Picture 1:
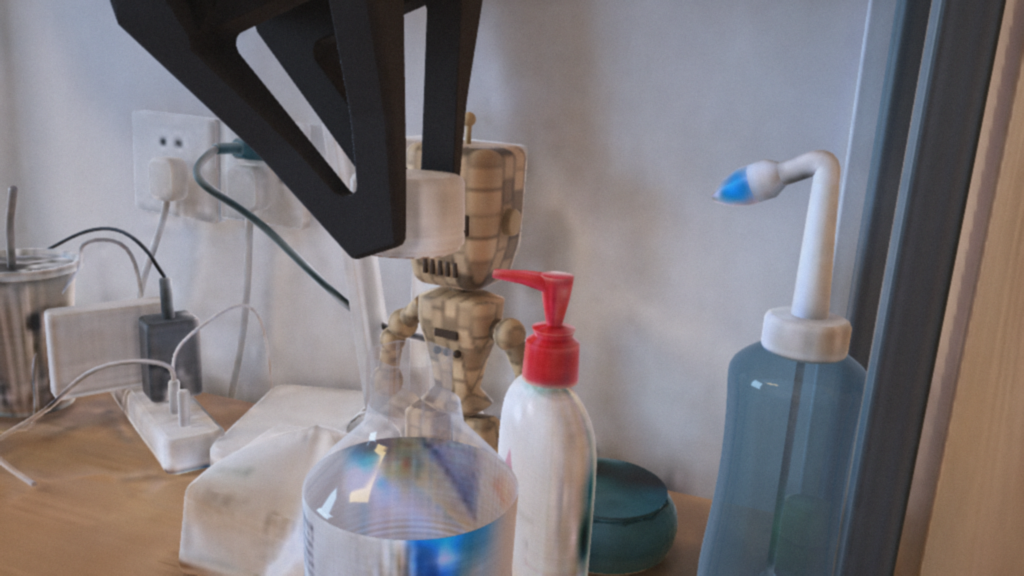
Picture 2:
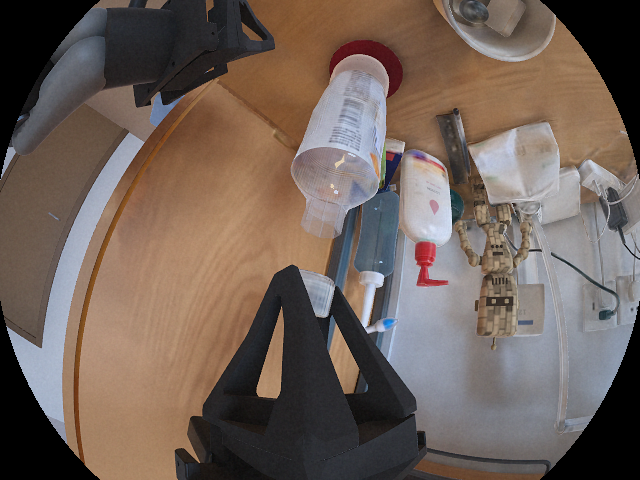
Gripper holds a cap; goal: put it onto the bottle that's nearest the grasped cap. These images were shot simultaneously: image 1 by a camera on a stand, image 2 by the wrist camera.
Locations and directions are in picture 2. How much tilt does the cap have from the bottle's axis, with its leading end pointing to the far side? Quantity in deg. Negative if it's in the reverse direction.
0

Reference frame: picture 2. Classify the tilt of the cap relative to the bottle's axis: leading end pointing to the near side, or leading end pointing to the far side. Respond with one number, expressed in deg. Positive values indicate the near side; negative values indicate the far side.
0

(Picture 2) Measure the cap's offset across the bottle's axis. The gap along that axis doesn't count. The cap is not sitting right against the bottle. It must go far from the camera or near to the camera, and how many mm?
Far from the camera, by 1.6 mm.

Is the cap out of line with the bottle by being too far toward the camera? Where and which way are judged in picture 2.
Yes

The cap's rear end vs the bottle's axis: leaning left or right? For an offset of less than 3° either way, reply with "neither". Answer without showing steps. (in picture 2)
neither
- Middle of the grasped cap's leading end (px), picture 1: (407, 249)
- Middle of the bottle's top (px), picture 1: (410, 353)
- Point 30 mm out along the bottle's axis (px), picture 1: (413, 243)
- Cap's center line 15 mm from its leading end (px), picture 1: (407, 190)
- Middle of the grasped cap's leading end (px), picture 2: (308, 276)
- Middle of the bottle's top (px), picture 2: (320, 229)
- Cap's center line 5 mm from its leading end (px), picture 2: (306, 285)
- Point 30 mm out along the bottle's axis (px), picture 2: (307, 279)
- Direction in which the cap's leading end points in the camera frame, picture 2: [0.22, -0.90, 0.38]
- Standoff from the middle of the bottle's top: 28.5 mm
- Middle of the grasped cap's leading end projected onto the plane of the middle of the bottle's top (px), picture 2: (321, 228)
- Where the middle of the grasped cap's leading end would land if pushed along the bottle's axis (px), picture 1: (404, 353)
